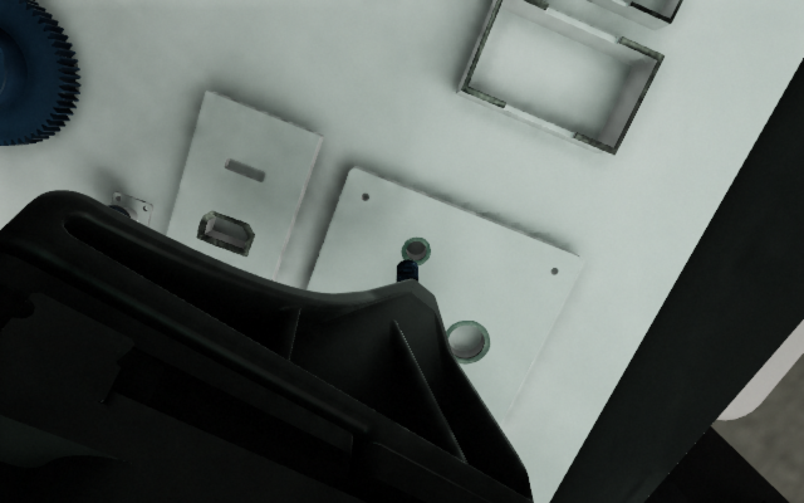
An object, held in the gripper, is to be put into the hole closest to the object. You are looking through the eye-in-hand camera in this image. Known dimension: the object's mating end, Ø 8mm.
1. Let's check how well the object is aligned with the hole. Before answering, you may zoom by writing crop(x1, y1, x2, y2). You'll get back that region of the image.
crop(350, 190, 480, 320)
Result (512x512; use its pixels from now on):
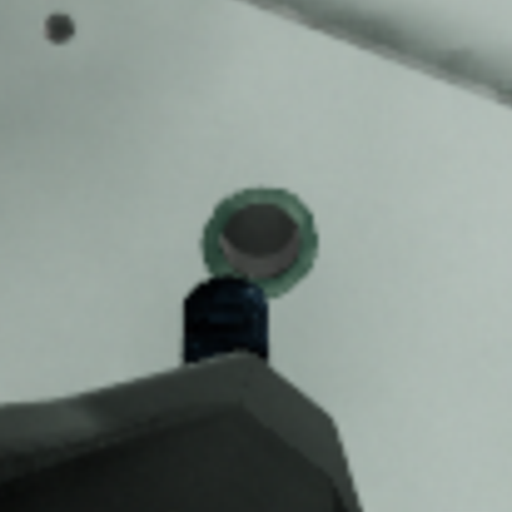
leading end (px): (225, 305)
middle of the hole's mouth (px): (260, 241)
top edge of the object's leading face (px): (225, 272)
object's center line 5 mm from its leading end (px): (225, 341)
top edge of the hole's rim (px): (261, 202)
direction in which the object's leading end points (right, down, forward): [0.01, -0.63, 0.77]
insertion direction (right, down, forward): [0.01, -0.25, 0.97]
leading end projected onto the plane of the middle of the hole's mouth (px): (223, 223)
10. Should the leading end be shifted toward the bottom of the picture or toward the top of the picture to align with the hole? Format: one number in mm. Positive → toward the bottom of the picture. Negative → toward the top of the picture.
2.1
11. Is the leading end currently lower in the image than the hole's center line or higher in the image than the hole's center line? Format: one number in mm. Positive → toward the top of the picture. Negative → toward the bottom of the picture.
2.1
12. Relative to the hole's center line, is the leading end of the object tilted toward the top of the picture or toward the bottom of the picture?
up
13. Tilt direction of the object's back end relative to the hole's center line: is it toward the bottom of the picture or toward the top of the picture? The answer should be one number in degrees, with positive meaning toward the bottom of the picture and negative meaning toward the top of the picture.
25
